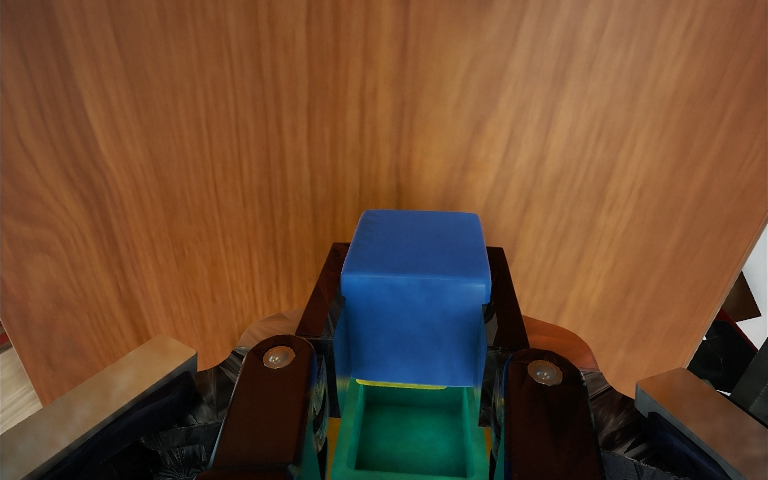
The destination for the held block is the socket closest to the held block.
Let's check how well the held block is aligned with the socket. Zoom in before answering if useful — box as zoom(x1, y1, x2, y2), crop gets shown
zoom(300, 150, 630, 480)
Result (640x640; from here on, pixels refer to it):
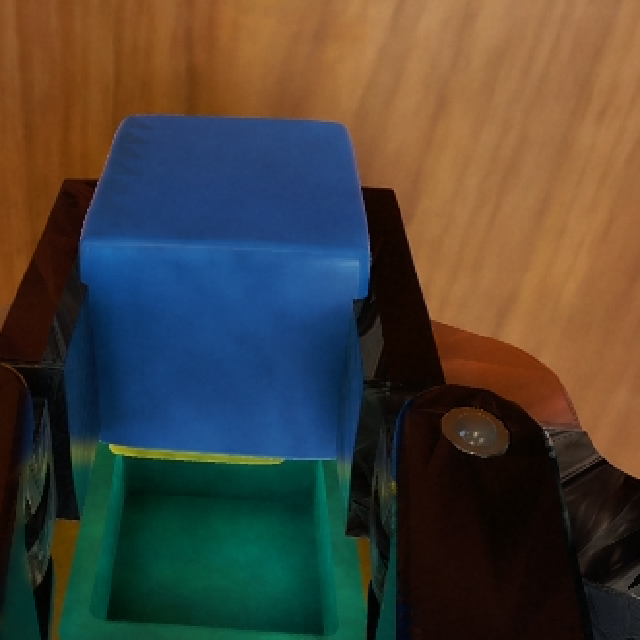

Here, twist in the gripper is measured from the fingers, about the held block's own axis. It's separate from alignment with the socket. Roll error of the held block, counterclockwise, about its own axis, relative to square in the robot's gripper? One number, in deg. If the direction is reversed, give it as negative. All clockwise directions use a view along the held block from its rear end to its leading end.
-1

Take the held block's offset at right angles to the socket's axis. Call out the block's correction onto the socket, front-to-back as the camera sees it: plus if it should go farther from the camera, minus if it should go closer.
+3 mm

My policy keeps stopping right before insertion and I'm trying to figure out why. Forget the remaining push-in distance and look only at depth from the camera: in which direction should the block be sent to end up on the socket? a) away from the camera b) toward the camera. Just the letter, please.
a

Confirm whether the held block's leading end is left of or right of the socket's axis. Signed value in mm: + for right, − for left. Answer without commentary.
0

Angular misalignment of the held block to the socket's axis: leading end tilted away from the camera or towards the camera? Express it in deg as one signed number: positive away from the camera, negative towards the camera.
+1

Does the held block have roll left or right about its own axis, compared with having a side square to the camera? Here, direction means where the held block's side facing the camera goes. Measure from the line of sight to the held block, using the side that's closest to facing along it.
Left

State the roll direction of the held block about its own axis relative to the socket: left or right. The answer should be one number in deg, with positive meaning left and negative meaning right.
+1
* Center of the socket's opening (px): (216, 518)
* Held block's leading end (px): (221, 368)
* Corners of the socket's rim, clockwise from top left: (121, 427), (319, 437), (340, 637), (87, 618)
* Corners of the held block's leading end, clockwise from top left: (128, 290), (327, 301), (344, 470), (90, 450)
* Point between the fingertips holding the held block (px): (227, 242)
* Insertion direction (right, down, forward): [0.02, 0.88, 0.48]
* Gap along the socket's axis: 34 mm
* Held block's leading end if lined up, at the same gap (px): (220, 352)
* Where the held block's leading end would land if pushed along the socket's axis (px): (218, 535)
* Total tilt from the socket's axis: 1°
